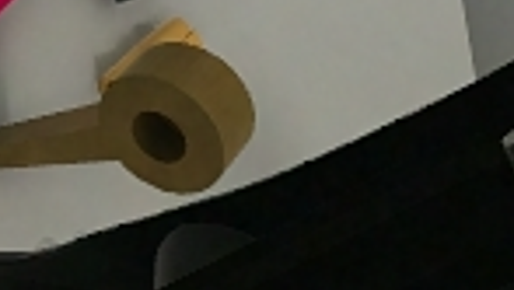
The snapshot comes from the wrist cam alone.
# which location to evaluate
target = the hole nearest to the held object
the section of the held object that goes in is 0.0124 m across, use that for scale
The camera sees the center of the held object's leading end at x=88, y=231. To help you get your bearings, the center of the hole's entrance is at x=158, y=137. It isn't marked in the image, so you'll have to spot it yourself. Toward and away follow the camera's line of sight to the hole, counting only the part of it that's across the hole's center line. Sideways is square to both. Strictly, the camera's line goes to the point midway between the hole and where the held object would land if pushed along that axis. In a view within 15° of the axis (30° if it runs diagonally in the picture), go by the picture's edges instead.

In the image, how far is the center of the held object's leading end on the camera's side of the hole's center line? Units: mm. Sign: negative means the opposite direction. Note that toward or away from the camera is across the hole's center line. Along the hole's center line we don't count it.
2

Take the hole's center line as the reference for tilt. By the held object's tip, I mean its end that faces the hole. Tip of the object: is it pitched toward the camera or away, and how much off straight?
Toward, 17°

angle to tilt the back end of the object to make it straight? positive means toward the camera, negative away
+17°

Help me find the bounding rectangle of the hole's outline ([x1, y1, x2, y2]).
[131, 111, 186, 163]

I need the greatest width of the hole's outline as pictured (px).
62 px

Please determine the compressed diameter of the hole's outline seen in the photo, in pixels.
42 px

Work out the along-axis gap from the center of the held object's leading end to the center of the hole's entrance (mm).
34 mm

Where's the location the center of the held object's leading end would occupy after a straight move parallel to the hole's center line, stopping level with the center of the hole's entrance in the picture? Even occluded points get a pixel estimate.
x=169, y=140
